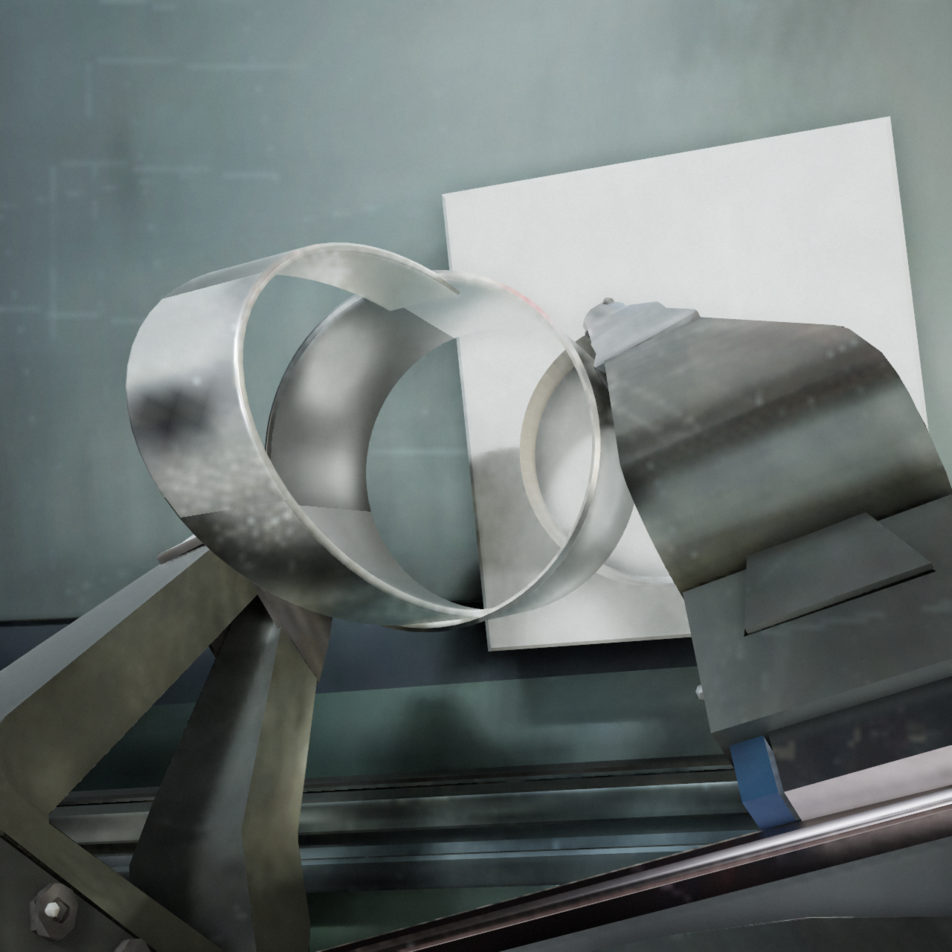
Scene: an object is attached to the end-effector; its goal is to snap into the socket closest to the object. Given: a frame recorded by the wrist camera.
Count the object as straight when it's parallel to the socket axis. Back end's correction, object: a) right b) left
a
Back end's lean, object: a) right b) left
b
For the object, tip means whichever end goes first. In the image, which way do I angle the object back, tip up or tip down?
Tip up
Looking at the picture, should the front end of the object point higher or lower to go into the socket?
higher
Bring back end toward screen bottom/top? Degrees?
Toward screen bottom, 3°
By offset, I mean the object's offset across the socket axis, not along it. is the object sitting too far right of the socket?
no
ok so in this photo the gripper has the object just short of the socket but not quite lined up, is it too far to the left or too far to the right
too far to the left
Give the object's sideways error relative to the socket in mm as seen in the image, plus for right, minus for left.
-26.9 mm
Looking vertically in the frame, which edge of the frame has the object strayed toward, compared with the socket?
The bottom edge
